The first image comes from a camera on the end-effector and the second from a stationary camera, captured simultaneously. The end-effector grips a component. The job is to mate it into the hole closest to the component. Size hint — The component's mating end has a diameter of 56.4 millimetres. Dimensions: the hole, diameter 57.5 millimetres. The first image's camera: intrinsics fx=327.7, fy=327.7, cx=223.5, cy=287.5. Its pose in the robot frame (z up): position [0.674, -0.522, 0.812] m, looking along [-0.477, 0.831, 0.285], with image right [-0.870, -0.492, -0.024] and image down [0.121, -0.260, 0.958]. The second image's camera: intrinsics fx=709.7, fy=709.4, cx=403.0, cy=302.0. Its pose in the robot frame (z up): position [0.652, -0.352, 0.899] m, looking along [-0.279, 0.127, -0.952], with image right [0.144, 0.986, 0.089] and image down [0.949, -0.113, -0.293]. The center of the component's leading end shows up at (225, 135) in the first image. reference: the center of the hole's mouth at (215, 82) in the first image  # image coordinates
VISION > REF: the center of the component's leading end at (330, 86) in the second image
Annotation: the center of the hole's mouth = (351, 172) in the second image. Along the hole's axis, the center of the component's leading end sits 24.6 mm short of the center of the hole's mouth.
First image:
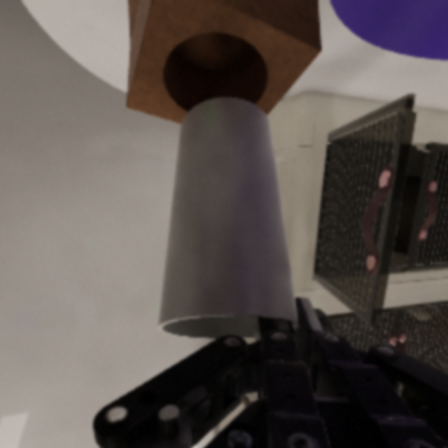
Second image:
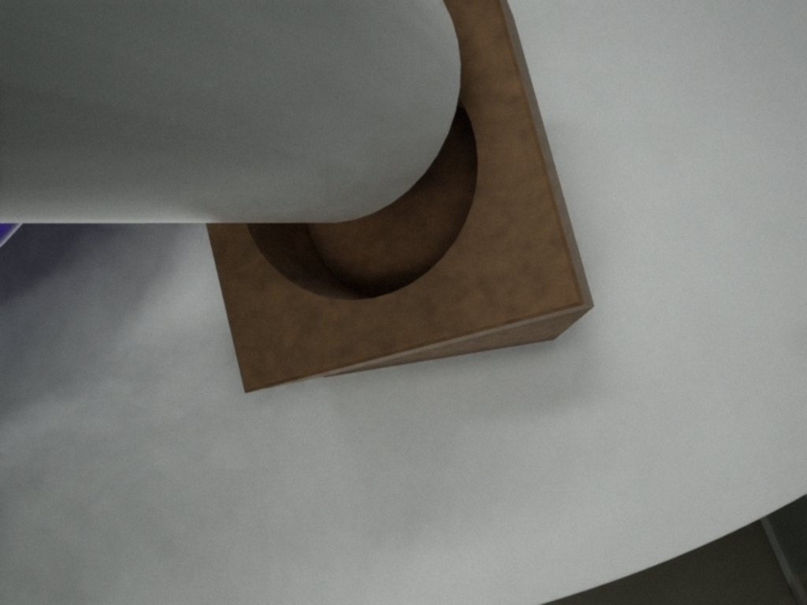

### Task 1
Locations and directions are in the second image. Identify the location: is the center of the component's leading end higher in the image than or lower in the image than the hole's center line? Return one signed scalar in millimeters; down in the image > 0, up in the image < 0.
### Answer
-11.6

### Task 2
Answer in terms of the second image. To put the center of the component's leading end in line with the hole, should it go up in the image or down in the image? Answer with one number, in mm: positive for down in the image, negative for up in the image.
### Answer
11.6

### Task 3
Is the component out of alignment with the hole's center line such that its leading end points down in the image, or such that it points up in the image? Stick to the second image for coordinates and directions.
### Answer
up

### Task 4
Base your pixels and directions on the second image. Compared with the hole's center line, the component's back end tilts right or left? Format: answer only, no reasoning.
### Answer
left
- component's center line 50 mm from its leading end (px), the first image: (226, 212)
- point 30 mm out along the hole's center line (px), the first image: (215, 130)
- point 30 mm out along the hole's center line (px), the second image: (291, 142)
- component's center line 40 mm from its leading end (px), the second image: (192, 16)
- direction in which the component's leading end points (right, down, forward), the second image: [0.38, -0.04, 0.92]
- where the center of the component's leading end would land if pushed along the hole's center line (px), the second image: (374, 119)
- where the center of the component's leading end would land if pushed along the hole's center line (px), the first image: (225, 98)

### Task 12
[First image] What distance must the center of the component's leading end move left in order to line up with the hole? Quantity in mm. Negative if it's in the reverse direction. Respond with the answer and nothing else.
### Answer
5.5

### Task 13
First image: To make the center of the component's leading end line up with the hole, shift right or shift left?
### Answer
left
